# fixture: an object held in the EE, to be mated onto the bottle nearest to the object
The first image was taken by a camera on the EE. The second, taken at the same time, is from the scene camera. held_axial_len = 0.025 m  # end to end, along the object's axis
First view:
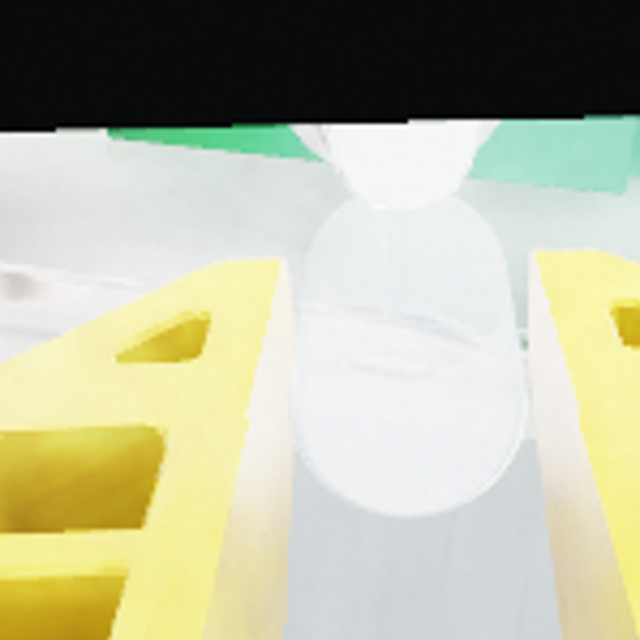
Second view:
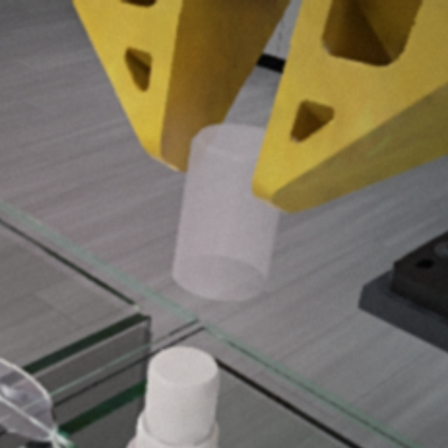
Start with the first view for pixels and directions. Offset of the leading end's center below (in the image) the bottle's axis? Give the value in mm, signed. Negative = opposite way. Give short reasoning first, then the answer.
Leading end at [404, 283], bottle at [402, 146]
Gap along the axis ≈ 14.9 mm
Pushed straight on, it lands at [403, 232]
Its miss has a component of 86.2 px down in the image
Scale that way ≈ 11.07 px/mm
Offset = 86.2 / 11.07 = 7.8 mm
=> 7.8
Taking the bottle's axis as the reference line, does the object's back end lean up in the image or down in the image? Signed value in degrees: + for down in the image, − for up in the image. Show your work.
Leading end at [404, 283]
20 mm back along its center line: [407, 384]
If it were straight, that would be at [407, 371]
The difference has a component of 13.5 px down in the image
At about 14.06 px/mm, that's 13.5 / 14.06 = 1.0 mm
Its back end leans asin(1.0 / 20) = 3° that way, so its leading end points up in the image
=> 3
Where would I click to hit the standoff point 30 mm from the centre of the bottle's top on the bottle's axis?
[406, 240]
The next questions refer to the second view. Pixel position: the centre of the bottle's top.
[185, 365]
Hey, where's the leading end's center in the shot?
[219, 276]
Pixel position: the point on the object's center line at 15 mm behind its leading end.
[232, 197]
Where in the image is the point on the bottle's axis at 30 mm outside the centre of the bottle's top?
[203, 213]
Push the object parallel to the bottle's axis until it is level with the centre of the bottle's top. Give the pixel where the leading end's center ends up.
[209, 346]
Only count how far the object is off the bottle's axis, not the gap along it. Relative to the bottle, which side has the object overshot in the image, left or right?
Right
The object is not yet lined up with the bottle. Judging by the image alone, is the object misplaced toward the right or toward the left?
Toward the right
